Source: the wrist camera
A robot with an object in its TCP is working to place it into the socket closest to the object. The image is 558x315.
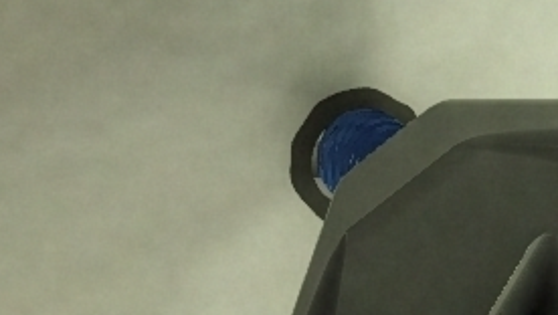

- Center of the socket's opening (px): [359, 159]
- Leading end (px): [360, 153]
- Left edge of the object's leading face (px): [313, 158]
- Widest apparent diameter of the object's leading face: 98 px
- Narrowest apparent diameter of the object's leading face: 89 px
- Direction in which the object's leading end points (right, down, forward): [-0.39, -0.27, 0.88]
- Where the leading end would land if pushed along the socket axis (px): [341, 138]

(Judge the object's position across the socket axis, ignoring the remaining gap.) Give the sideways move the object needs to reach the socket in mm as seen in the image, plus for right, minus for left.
+1.7 mm

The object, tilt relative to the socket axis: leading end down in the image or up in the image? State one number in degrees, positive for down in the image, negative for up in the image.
+0.7

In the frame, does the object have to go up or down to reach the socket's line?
It has to go down in the frame.

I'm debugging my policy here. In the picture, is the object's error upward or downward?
Upward
